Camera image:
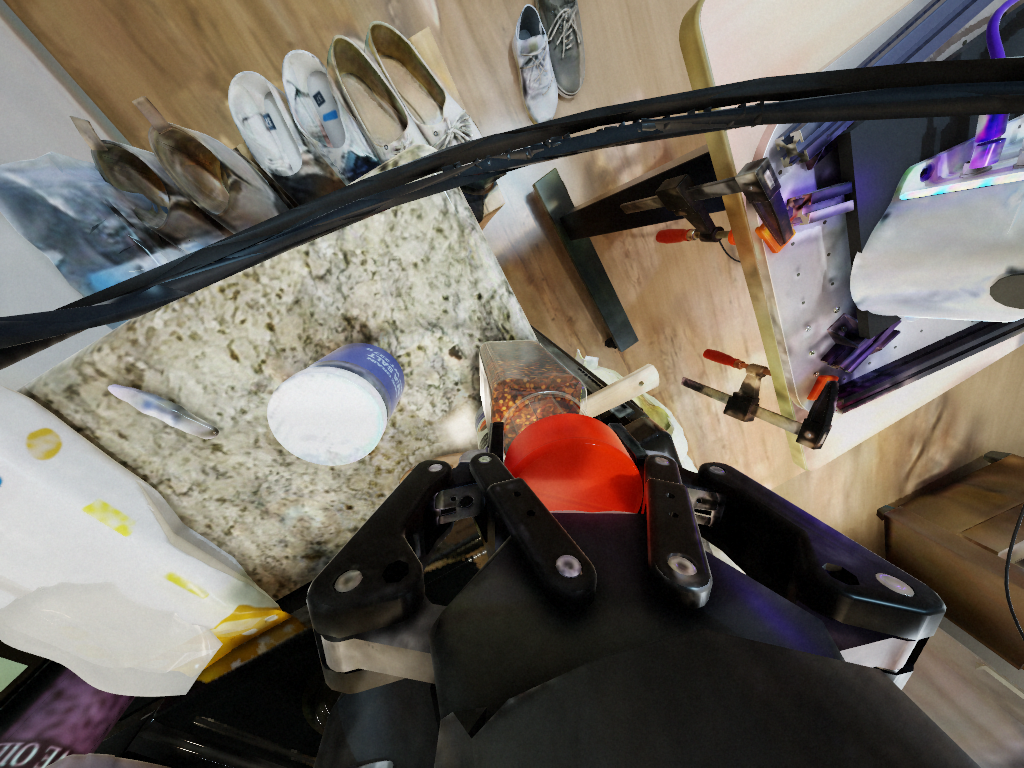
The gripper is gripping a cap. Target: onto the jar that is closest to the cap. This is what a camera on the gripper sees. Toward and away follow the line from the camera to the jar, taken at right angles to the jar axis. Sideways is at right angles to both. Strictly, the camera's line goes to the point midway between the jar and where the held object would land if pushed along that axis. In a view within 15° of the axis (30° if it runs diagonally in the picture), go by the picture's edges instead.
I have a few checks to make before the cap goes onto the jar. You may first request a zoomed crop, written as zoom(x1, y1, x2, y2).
zoom(460, 360, 690, 590)
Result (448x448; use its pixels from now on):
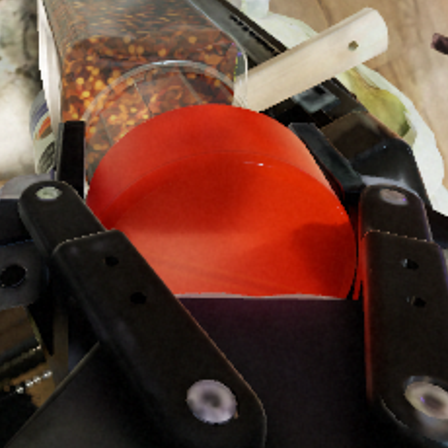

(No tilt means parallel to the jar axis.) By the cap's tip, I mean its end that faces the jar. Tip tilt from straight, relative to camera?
5° away from the camera.

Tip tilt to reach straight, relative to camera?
5° toward the camera.

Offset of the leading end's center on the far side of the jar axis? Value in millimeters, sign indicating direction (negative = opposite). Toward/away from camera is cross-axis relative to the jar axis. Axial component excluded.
-2.3

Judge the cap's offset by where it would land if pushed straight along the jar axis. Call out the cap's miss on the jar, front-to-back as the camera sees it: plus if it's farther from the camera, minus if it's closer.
-2.3 mm

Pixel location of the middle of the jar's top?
(187, 188)

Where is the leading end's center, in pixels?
(202, 209)

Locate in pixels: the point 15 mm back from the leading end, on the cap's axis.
(214, 252)

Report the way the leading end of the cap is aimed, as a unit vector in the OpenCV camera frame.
[0.00, -0.36, 0.93]

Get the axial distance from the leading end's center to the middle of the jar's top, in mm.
12.3

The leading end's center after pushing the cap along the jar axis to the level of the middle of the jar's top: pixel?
(187, 179)
